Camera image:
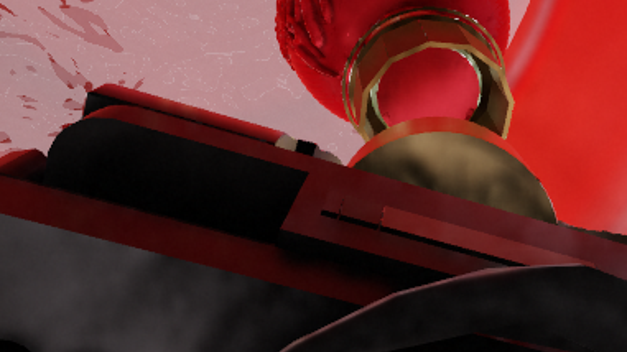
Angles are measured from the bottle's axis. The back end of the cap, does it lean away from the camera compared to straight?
No

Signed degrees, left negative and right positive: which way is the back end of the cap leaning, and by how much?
-3.4°

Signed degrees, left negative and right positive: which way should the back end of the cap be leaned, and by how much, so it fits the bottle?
+3.4°

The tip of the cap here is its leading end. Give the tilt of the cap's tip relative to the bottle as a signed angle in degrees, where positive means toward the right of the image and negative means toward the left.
+3.4°

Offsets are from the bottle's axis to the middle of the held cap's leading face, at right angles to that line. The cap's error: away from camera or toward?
Away from the camera.

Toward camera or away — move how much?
6 mm toward the camera.

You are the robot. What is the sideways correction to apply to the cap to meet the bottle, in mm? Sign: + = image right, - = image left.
+9 mm

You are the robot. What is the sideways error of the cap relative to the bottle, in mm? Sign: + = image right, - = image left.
-9 mm
